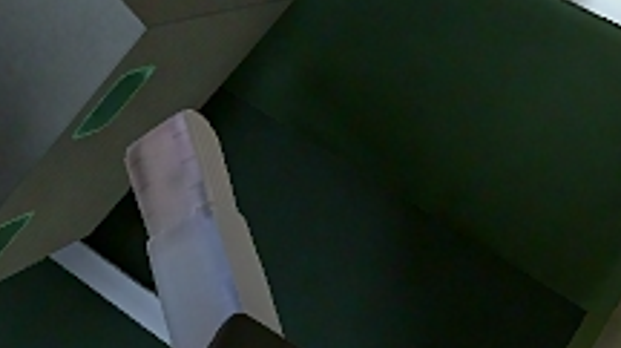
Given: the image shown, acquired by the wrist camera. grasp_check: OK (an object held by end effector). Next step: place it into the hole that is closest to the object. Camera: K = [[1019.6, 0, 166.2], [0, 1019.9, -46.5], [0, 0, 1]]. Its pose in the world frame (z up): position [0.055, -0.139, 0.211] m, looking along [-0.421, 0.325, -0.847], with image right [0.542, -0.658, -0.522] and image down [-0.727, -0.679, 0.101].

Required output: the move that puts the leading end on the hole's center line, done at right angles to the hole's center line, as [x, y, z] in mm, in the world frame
[-2.4, 0.0, 2.5]
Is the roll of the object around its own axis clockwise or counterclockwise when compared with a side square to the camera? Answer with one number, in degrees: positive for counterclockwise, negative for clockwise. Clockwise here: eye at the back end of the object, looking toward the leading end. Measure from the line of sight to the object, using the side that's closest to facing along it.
30
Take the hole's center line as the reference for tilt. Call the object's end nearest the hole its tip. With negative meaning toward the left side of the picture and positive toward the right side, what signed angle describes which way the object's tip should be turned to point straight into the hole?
-22°
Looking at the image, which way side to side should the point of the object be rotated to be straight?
Left
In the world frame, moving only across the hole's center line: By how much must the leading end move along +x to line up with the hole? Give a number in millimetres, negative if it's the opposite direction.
-2.4
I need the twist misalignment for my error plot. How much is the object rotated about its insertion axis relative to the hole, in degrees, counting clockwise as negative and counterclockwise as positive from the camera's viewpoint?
-9°
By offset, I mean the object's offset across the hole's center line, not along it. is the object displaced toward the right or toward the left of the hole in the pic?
toward the right
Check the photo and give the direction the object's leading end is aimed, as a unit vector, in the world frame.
[0.11, 0.86, -0.50]
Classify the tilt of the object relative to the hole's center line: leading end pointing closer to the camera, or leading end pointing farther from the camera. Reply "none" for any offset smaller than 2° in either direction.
farther
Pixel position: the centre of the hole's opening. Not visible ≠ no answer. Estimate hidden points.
[114, 101]
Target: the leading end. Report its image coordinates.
[166, 130]
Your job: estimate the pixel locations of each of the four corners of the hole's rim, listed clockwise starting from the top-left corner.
[122, 76], [155, 66], [106, 125], [71, 138]
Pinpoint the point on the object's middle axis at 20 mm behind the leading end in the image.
[195, 231]
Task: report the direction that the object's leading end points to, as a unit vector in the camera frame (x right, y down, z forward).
[-0.24, -0.71, 0.66]
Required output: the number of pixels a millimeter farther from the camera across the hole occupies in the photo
1.4
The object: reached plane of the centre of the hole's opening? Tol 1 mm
no
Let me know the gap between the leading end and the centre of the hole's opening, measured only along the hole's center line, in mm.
10.0
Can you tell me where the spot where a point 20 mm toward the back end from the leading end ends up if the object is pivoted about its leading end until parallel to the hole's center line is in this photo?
[243, 217]
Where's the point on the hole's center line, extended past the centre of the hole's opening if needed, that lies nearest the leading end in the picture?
[150, 143]
